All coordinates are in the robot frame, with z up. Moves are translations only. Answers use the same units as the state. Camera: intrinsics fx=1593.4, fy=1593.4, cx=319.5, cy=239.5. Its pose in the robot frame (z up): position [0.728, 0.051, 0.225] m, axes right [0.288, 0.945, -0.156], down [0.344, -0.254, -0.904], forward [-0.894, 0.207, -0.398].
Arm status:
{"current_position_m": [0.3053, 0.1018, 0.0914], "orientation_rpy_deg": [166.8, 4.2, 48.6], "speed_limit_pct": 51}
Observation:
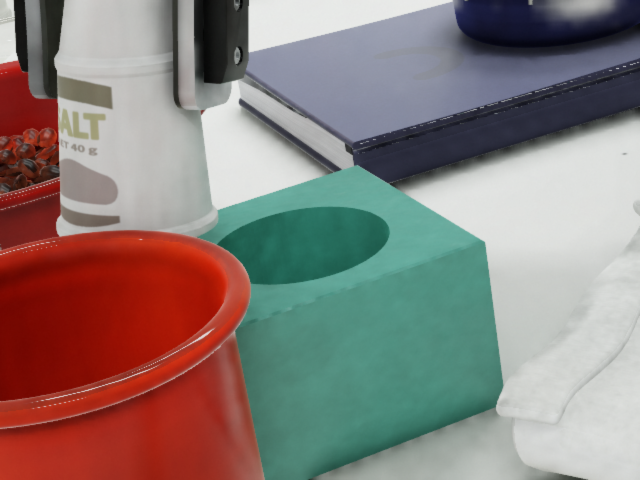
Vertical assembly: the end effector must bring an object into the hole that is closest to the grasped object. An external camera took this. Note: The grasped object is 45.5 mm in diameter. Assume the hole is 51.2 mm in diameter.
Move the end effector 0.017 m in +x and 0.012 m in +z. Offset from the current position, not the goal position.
[0.0170, 0.0000, 0.0120]
